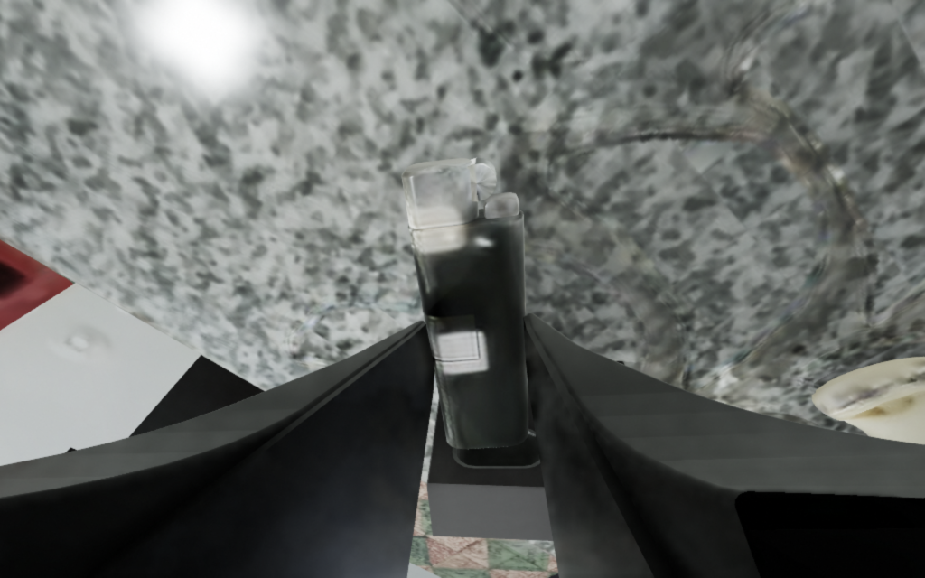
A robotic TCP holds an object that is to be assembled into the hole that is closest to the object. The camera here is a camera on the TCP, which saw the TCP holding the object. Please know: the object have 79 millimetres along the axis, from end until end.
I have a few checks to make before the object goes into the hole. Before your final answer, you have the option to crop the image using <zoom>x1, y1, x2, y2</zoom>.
<zoom>290, 130, 700, 540</zoom>
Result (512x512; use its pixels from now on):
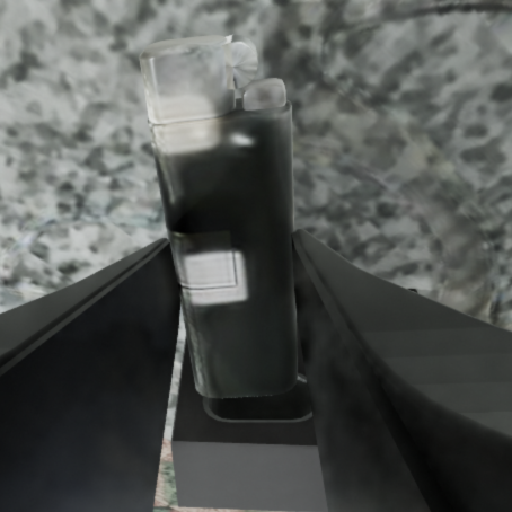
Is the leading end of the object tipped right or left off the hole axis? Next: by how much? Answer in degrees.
right, 5 degrees
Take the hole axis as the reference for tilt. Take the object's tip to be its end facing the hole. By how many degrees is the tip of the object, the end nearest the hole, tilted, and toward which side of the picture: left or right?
5° to the right
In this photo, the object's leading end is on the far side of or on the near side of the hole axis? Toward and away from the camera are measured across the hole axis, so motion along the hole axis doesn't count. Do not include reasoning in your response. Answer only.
far side
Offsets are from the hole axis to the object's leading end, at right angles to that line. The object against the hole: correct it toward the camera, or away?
toward the camera
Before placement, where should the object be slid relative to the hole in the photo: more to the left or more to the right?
It should be slid more to the right.
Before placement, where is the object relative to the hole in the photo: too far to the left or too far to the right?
It's too far to the left.
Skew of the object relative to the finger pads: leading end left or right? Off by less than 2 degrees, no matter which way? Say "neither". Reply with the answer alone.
neither
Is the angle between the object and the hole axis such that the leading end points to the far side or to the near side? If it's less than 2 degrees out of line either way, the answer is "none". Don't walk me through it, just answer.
near side
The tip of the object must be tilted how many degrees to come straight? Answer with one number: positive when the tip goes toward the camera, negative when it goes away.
-2°
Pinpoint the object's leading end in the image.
[246, 379]
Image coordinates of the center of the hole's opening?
[261, 395]
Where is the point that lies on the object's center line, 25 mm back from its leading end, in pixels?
[237, 296]
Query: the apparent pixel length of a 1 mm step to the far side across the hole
3.6
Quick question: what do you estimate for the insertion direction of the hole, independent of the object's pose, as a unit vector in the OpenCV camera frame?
[0.03, 0.85, 0.53]
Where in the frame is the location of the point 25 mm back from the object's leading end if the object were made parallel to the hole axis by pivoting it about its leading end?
[246, 300]
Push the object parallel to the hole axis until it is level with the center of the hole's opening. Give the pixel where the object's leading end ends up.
[246, 387]
